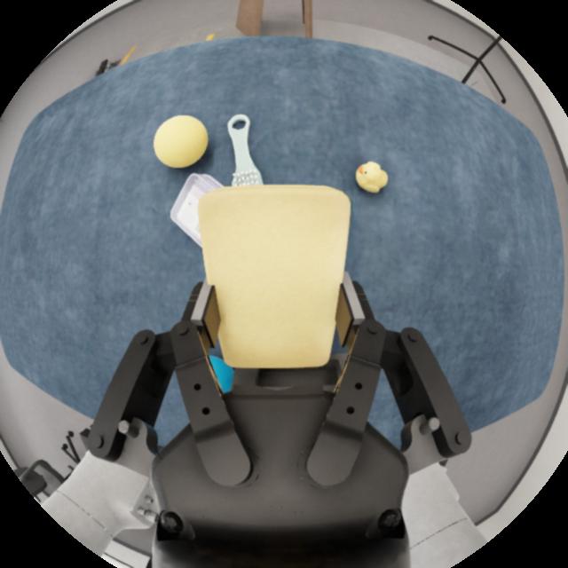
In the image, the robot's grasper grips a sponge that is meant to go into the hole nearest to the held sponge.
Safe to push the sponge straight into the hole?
Not yet. Tilt the sponge's rear end 3 degrees away from the camera, pivoting on its leading end. Shift the sponge 18 mm right and 10 mm away from the camera. Then slide it straight in.
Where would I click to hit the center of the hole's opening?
x=299, y=372
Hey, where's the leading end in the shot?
x=276, y=354
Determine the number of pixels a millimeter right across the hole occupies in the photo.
1.2
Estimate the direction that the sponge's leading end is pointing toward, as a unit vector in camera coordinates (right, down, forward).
[0.00, 0.88, 0.48]
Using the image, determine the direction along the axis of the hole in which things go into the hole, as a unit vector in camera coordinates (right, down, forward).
[0.00, 0.90, 0.43]
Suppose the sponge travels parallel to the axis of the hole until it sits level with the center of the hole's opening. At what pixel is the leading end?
x=277, y=381
